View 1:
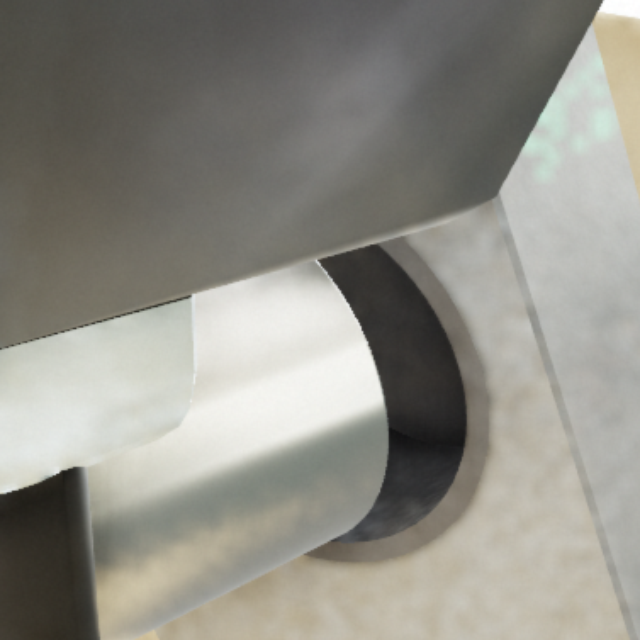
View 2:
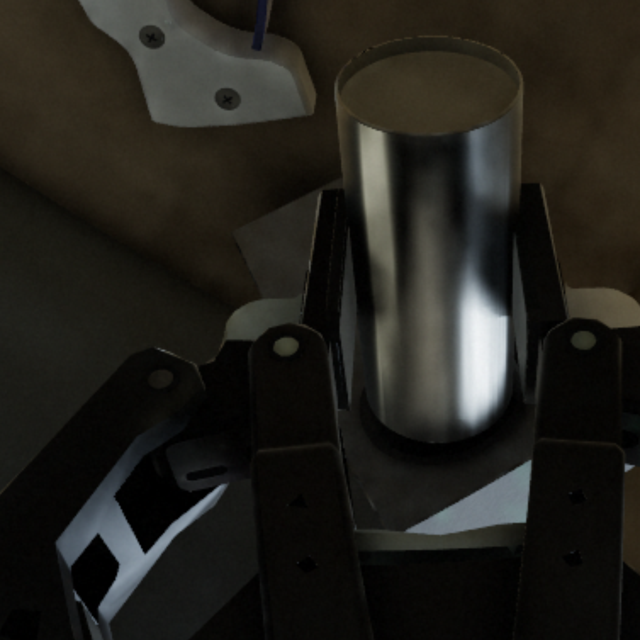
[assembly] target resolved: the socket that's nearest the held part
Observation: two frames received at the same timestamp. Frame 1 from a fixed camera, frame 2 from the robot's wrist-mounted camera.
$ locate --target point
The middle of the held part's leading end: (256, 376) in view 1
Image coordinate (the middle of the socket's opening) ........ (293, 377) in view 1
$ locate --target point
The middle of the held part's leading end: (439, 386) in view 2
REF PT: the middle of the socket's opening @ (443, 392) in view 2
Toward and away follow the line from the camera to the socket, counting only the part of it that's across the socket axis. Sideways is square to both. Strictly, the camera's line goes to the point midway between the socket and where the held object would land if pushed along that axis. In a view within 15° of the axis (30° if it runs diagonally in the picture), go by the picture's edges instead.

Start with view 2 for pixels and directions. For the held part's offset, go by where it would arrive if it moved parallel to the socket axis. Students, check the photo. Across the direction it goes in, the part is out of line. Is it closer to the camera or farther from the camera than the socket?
Closer
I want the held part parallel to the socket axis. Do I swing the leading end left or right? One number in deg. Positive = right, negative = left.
14
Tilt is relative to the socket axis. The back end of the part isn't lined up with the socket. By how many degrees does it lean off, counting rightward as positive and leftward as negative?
+14°
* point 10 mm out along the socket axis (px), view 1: (221, 420)
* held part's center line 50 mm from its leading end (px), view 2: (432, 210)
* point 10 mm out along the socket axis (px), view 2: (431, 365)
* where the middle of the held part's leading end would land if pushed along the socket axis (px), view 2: (445, 399)
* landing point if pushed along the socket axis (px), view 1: (291, 356)
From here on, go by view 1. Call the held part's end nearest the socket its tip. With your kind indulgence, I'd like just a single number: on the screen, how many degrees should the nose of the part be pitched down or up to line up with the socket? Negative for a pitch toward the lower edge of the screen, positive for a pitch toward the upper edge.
+9°
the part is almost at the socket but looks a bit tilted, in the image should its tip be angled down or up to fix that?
its tip should be angled up.
